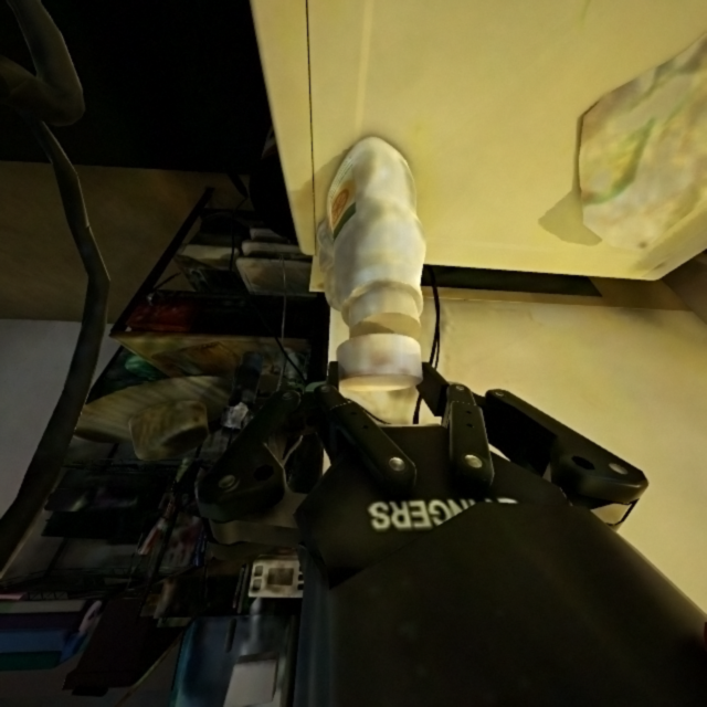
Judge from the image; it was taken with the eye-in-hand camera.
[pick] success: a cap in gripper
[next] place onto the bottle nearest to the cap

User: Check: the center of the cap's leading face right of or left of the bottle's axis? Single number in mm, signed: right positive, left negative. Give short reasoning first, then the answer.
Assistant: Leading end at (377, 349), bottle at (384, 336)
Gap along the axis ≈ 11.4 mm
Pushed straight on, it lands at (376, 337)
Its miss has a component of 8.9 px left
Scale that way ≈ 1.3 px/mm
Offset = 8.9 / 1.3 = 6.8 mm
Final answer: -6.8
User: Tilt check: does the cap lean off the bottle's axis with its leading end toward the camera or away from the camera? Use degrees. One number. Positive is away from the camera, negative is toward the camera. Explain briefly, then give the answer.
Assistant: If it were straight, the cap would be seen about 58° from end-on
It's seen about 70° from end-on
Its tail end leans 70 - 58 = 12° away from the camera, so its leading end points toward the camera
Final answer: -12
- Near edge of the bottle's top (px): (382, 312)
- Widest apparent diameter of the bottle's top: 72 px
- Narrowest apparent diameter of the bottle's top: 41 px
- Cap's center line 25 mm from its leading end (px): (379, 382)
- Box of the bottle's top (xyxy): [349, 312, 421, 354]
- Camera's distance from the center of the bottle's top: 17.8 cm
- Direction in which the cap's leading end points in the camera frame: [-0.02, -0.94, 0.33]
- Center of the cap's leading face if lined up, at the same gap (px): (386, 348)
